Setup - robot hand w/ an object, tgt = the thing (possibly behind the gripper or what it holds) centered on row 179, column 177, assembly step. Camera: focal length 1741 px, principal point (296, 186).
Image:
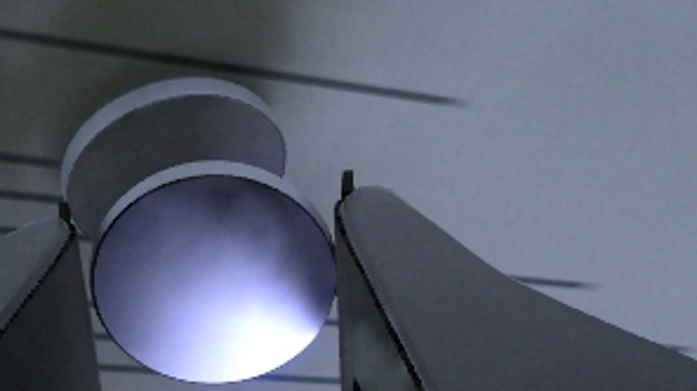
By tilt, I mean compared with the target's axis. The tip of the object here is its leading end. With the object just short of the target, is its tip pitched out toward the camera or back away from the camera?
Back away from the camera

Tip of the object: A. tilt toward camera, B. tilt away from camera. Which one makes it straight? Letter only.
A

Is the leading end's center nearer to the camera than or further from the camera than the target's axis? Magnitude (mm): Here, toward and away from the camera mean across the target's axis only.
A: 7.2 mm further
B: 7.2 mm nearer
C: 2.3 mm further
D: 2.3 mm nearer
D

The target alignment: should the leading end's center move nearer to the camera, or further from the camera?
further

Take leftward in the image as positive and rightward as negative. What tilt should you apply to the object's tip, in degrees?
8.6°

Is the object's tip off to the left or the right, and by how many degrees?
The right, 8.6°
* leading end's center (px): (213, 263)
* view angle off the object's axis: 30.6°
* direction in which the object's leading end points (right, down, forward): [-0.06, -0.47, 0.88]
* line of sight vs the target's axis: 46.6°
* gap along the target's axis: 12.3 mm
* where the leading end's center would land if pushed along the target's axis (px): (178, 160)
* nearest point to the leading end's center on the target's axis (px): (212, 282)
